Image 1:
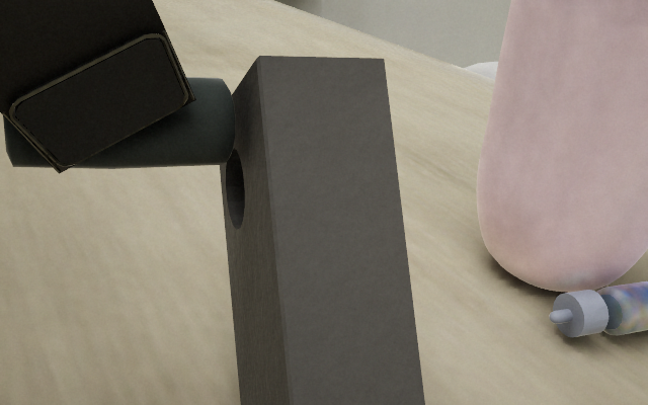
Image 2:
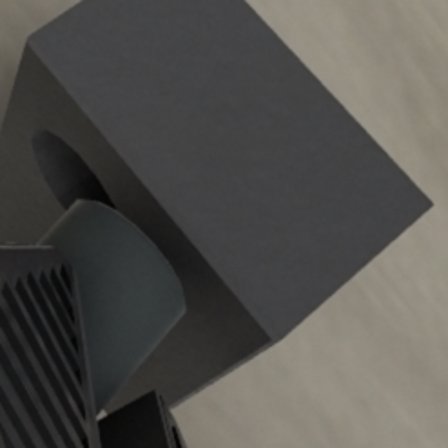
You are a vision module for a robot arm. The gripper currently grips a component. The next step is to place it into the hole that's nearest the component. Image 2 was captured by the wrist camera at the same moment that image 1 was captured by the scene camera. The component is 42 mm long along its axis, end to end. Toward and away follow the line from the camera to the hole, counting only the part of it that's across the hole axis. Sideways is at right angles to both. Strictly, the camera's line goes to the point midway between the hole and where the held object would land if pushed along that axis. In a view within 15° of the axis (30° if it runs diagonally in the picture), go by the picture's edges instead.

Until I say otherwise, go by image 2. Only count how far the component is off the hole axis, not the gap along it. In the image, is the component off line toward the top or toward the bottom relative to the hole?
Toward the bottom
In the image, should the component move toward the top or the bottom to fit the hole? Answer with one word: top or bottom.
top
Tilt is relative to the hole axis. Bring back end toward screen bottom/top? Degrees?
Toward screen top, 6.5°
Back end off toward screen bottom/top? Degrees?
Toward screen bottom, 6.5°
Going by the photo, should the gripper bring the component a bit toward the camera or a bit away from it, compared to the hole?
A bit away from the camera, 14.1 mm.
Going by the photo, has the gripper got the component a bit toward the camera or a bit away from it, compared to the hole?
A bit toward the camera, 14.1 mm.
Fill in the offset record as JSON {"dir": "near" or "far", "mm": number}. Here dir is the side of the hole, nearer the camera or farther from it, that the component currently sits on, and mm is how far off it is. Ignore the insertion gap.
{"dir": "near", "mm": 14.1}
